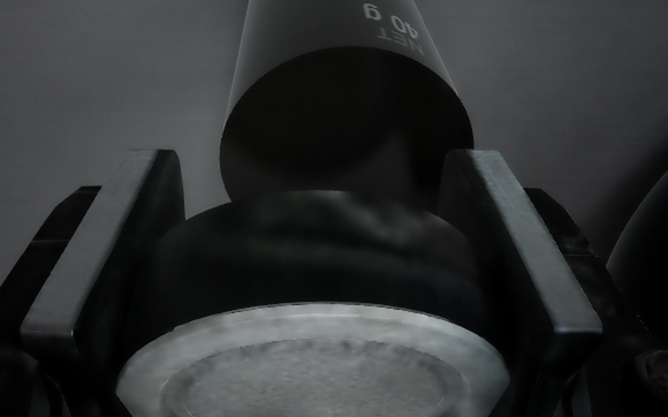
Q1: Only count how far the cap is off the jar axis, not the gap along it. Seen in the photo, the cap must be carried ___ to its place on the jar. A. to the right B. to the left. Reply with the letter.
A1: A
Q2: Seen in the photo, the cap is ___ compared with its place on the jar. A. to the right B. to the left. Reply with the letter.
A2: B
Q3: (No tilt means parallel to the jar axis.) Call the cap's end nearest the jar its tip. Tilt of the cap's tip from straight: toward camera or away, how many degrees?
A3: Toward, 13°
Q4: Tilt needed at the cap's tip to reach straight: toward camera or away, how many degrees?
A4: Away, 13°
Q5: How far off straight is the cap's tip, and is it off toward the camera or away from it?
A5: 13°, toward the camera
